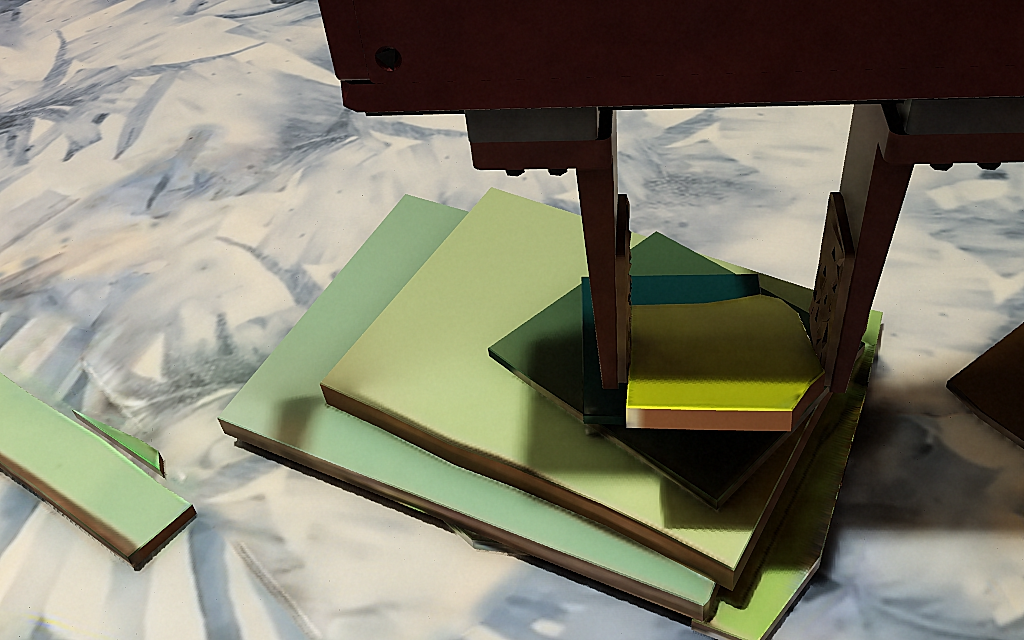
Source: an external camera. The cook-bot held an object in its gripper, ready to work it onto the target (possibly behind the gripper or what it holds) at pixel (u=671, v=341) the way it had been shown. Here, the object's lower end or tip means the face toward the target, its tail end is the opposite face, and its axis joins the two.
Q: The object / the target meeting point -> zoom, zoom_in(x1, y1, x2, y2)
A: zoom_in(404, 20, 1024, 640)
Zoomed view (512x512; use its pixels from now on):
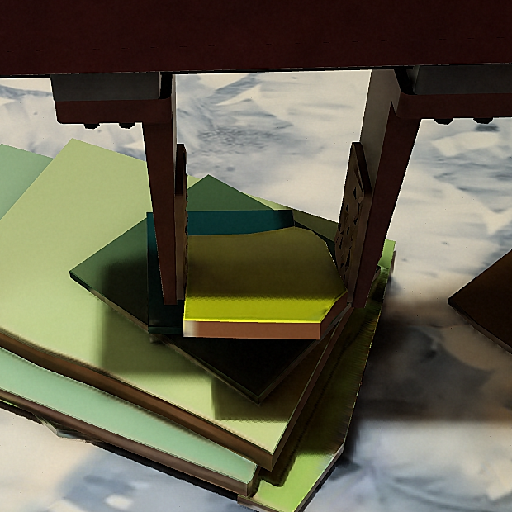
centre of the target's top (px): (220, 265)
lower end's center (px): (260, 282)
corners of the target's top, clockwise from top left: (146, 210), (294, 208), (310, 330), (137, 329)
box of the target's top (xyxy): [137, 208, 310, 330]
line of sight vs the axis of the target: 45°
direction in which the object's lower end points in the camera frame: [0.05, 0.93, 0.36]
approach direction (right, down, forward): [0.11, 0.72, 0.68]
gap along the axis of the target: 16.0 mm
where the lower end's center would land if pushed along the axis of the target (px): (259, 319)
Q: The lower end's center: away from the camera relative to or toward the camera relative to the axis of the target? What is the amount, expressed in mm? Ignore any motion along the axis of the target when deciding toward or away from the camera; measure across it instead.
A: 22.8 mm toward
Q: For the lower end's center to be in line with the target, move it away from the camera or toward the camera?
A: away
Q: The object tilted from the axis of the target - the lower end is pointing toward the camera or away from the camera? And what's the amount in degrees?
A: 22° toward
